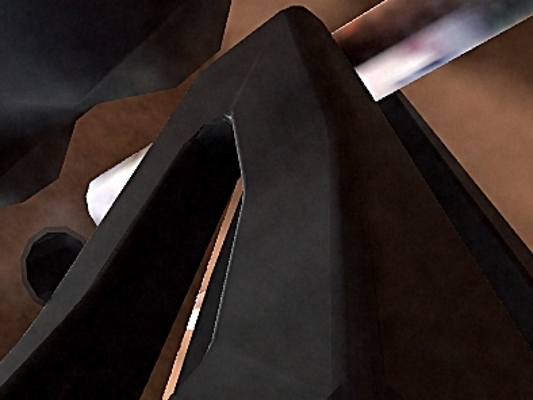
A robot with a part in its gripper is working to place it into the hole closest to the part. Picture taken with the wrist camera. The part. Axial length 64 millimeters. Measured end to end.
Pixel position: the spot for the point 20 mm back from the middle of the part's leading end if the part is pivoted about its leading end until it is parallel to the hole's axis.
(203, 169)
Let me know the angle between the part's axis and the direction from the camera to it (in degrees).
45
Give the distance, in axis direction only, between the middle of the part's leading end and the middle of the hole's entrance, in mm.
6
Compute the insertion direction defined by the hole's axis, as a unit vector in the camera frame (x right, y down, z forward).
[-0.49, 0.36, 0.79]
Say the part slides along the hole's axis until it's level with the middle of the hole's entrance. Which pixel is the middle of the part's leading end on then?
(85, 219)
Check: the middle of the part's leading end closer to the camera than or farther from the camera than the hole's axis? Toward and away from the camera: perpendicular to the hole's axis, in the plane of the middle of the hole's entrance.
farther
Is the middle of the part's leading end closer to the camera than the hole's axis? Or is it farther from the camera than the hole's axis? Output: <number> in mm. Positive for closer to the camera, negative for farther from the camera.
-5
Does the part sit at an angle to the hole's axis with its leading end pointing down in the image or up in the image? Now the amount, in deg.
5° down
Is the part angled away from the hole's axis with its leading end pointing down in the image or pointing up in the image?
down
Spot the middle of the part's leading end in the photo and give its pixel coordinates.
(108, 209)
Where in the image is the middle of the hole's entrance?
(59, 268)
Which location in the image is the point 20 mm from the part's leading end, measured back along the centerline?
(230, 138)
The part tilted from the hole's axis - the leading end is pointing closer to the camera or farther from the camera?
closer
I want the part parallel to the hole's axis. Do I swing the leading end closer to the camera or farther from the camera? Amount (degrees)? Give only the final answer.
14° farther
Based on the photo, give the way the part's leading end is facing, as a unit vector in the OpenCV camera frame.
[-0.64, 0.48, 0.61]
